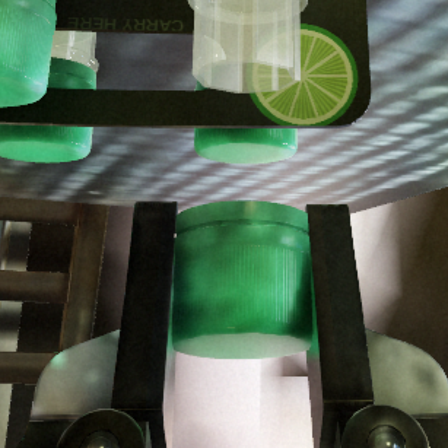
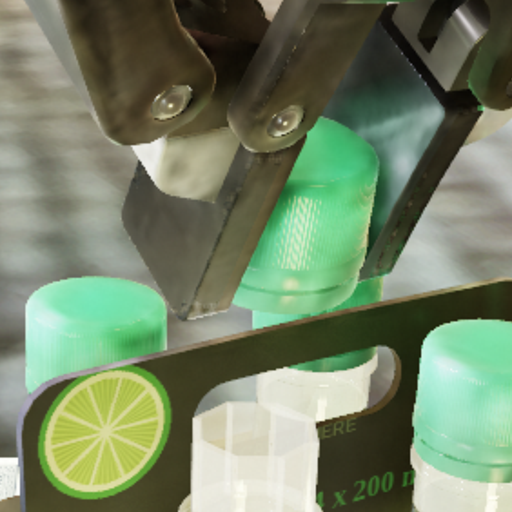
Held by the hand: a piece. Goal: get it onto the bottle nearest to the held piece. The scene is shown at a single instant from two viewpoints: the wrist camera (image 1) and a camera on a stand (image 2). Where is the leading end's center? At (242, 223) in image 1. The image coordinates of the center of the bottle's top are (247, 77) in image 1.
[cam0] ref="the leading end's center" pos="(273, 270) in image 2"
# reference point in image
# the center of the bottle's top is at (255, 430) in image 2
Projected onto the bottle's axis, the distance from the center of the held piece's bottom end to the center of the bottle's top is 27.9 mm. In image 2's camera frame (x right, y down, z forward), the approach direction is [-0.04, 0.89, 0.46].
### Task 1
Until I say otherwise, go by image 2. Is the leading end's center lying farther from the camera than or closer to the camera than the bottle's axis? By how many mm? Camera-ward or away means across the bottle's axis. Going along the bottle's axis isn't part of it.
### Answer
Closer, 1.3 mm

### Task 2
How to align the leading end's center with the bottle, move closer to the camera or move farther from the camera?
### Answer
Farther

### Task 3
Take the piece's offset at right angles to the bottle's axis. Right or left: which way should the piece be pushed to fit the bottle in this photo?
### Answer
It should be pushed to the left.

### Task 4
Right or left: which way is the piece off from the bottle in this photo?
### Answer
It's off to the right.

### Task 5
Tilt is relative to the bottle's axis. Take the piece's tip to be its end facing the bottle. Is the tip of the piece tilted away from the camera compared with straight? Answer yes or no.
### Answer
yes

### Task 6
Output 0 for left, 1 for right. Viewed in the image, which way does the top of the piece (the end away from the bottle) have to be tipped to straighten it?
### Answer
0

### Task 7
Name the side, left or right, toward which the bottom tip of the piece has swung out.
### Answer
left

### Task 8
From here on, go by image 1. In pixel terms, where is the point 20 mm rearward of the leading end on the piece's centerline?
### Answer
(242, 342)

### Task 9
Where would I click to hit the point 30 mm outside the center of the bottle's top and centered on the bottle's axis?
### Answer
(245, 237)

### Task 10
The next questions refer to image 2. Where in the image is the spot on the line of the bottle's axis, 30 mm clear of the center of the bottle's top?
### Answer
(263, 253)

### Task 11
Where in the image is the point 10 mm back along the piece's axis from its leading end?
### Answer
(282, 211)

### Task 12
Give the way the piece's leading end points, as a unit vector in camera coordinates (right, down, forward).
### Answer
[-0.13, 0.81, 0.57]

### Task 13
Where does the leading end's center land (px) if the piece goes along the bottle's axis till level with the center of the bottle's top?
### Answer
(265, 434)

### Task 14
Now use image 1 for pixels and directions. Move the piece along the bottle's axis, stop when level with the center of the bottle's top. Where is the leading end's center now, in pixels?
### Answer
(244, 74)

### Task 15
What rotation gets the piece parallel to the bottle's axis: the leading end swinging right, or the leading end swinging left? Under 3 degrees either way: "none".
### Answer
none
